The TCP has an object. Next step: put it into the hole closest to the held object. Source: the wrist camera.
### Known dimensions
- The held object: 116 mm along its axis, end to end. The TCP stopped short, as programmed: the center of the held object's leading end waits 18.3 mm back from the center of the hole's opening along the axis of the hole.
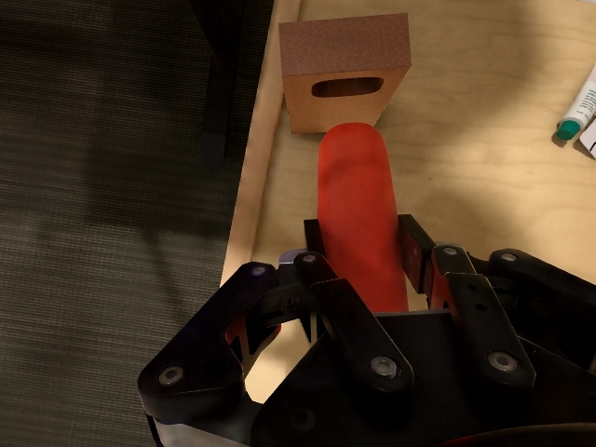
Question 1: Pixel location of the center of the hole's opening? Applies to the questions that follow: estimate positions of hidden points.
(346, 87)
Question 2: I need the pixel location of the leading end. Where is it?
(349, 125)
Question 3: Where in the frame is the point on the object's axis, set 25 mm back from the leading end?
(353, 174)
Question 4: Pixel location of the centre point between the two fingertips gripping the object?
(356, 233)
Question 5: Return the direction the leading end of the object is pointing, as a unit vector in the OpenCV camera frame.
[-0.06, -1.00, 0.08]
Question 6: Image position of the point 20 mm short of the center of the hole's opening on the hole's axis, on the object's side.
(349, 127)
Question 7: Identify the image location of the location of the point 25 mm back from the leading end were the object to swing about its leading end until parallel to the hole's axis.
(352, 174)
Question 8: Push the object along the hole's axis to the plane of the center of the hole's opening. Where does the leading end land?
(347, 90)
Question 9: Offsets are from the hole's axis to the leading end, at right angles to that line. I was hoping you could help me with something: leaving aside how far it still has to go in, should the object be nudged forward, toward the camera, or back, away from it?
forward
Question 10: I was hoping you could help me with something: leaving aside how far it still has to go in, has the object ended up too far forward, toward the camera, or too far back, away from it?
back
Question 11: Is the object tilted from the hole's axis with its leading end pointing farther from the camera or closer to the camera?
farther
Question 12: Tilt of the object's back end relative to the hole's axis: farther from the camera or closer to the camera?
closer
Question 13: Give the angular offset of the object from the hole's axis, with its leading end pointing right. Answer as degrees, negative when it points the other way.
0
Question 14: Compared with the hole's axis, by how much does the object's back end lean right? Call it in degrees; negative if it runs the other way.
0
